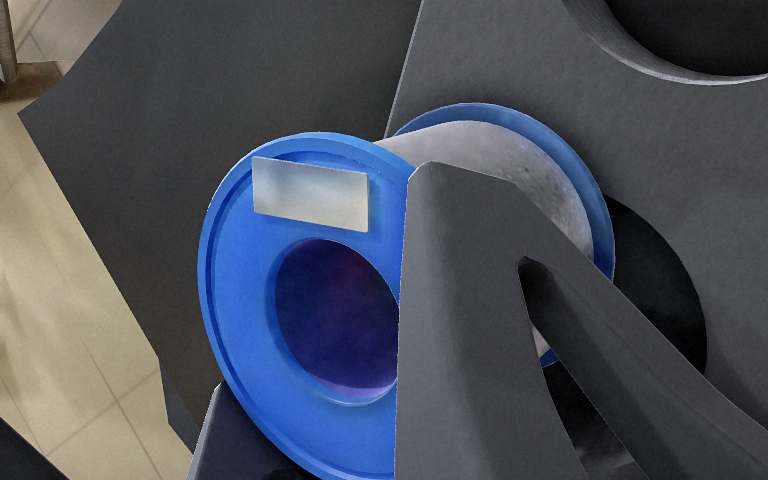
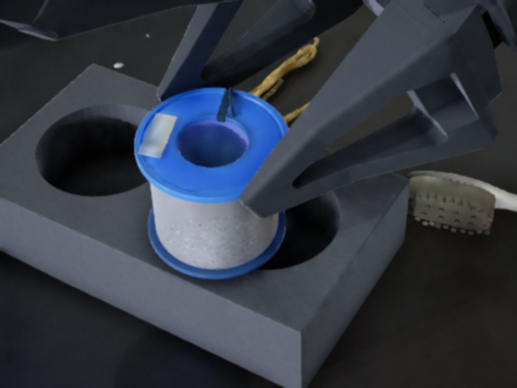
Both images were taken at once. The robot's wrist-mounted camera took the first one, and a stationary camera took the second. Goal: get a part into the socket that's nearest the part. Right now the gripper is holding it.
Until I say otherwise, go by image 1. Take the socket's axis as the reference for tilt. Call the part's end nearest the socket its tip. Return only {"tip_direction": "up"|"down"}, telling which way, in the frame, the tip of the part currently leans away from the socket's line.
{"tip_direction": "up"}

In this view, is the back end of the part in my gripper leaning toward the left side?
Yes

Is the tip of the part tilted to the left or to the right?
The tip is tilted to the right.

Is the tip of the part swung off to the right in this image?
Yes.

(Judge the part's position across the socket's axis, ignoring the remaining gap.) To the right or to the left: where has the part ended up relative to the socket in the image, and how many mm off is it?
To the left, 11.3 mm

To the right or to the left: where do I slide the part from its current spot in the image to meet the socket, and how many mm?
To the right, 11.3 mm

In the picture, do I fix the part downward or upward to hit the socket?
Fix it downward in the picture.
